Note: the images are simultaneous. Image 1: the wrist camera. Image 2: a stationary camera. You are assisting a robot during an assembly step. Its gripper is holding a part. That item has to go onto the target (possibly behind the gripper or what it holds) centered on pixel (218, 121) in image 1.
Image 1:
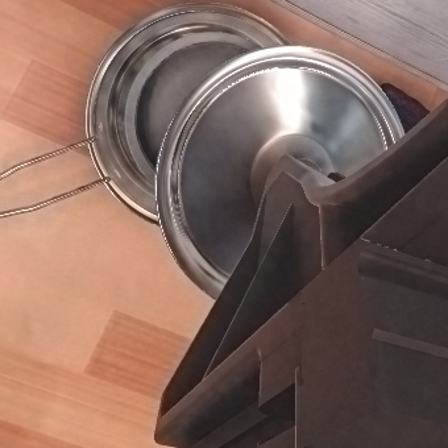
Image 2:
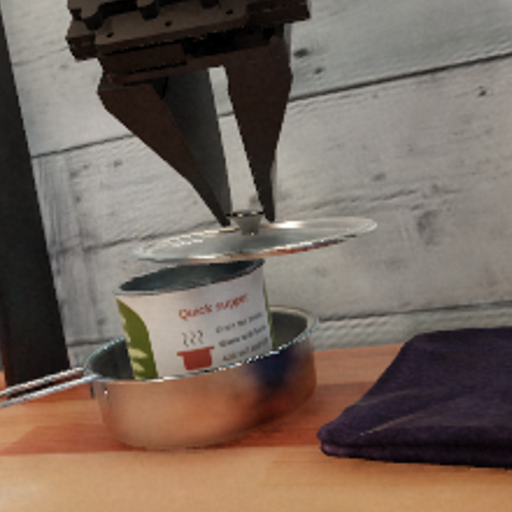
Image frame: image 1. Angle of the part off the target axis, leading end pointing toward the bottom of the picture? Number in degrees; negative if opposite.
0
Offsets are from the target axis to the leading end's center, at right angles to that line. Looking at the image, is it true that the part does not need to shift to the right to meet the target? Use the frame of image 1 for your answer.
Yes
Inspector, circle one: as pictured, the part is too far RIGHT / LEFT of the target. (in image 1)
Right
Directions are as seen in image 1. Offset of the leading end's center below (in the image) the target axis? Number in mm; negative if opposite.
20
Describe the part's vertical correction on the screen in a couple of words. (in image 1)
Move it up
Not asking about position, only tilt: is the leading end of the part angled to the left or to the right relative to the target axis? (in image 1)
Left
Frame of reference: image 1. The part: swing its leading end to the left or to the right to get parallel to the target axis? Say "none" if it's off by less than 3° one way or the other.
Right
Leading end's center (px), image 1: [289, 177]
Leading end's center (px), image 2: [252, 245]
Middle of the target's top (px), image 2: [190, 272]
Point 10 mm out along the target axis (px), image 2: [185, 249]
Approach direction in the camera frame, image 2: [0.20, 0.98, -0.02]
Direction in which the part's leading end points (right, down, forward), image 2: [0.13, 0.99, -0.03]
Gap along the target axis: 9 mm
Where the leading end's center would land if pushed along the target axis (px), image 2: [256, 267]
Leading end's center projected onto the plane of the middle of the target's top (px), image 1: [284, 172]
